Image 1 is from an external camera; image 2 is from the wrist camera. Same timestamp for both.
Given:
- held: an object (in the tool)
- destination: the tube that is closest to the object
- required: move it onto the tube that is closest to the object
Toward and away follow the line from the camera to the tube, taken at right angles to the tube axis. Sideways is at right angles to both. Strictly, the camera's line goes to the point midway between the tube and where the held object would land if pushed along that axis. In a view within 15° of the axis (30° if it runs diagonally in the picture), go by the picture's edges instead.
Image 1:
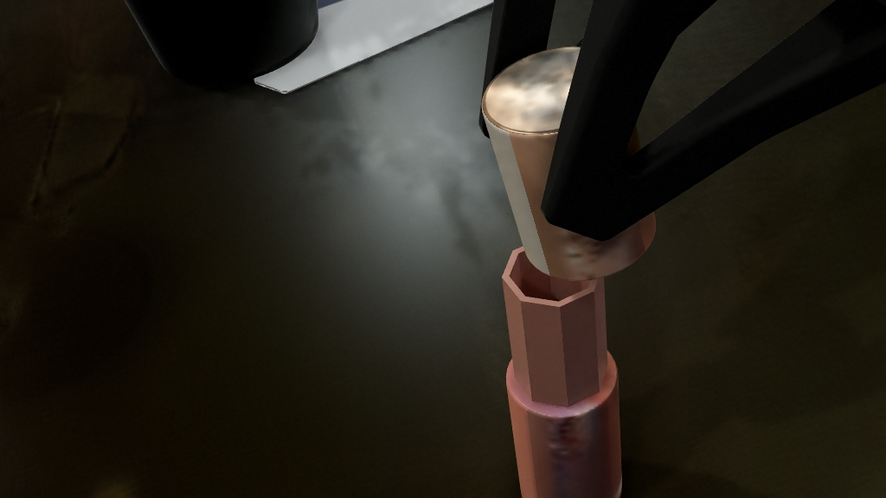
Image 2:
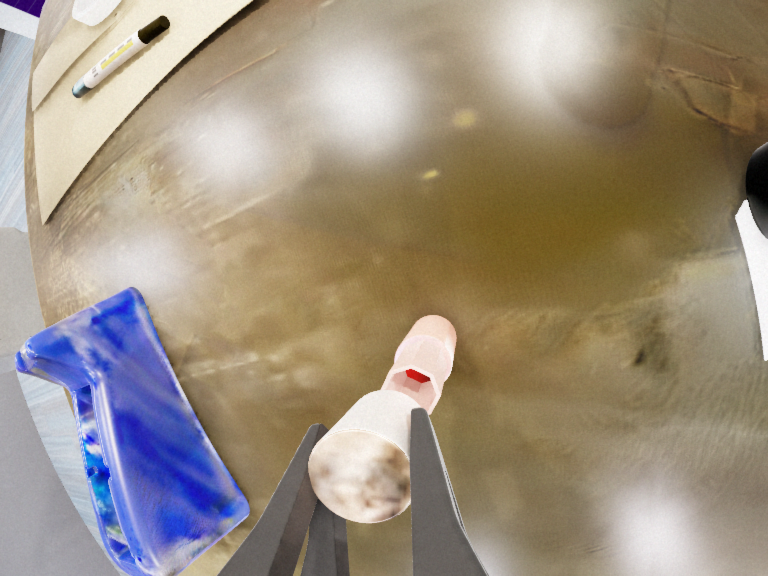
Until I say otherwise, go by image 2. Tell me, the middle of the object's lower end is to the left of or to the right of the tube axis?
left

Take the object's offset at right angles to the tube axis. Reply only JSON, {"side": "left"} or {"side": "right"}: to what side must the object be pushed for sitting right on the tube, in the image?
{"side": "right"}

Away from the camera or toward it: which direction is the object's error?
Away from the camera.

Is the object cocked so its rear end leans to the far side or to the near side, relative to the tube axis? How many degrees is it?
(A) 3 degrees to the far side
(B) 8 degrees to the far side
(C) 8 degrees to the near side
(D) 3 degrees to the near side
C

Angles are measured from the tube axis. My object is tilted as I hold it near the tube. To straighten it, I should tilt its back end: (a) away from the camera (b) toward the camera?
a
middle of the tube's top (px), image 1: (552, 270)
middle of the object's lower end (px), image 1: (589, 235)
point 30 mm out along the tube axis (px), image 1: (542, 157)
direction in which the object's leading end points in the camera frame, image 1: [0.26, 0.72, 0.65]
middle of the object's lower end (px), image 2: (388, 427)
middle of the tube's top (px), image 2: (410, 392)
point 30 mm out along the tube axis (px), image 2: (392, 435)
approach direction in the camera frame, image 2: [0.23, -0.12, 0.97]
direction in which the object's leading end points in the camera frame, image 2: [0.19, 0.02, 0.98]
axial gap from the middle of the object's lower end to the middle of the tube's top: 12.9 mm
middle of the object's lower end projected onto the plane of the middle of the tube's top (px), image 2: (396, 410)
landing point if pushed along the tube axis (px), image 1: (592, 281)
